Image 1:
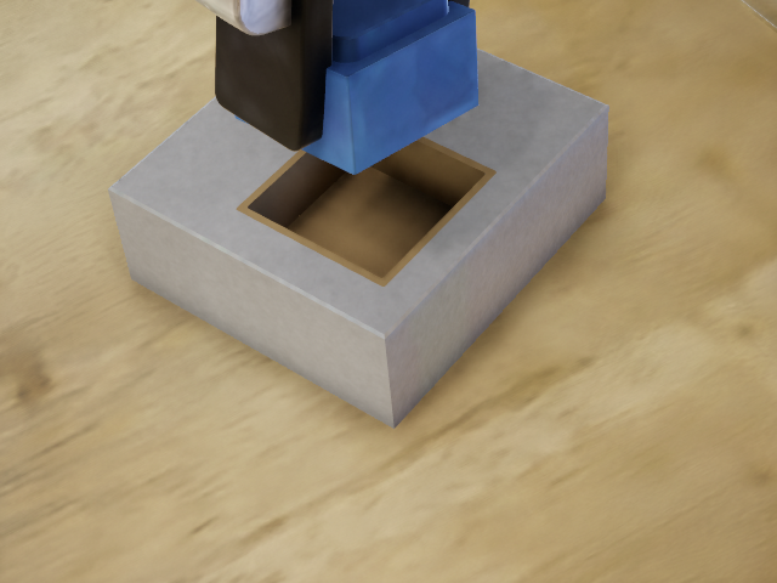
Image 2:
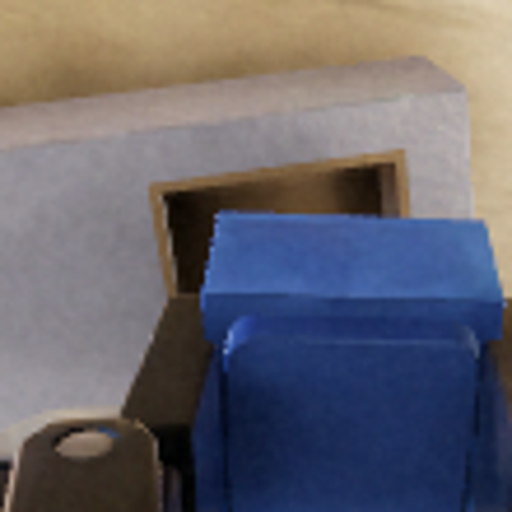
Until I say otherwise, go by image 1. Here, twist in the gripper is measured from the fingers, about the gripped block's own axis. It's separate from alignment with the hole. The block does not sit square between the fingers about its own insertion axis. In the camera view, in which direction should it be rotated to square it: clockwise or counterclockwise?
Counterclockwise
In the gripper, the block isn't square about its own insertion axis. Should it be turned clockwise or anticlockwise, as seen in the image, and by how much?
anticlockwise, 2°
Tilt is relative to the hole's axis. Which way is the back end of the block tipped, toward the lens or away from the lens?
Away from the lens
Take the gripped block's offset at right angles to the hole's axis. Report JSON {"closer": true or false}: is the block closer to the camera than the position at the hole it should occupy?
{"closer": true}
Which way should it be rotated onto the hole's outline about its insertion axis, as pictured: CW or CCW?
CCW
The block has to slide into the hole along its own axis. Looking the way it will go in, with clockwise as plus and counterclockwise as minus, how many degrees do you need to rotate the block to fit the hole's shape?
-7°
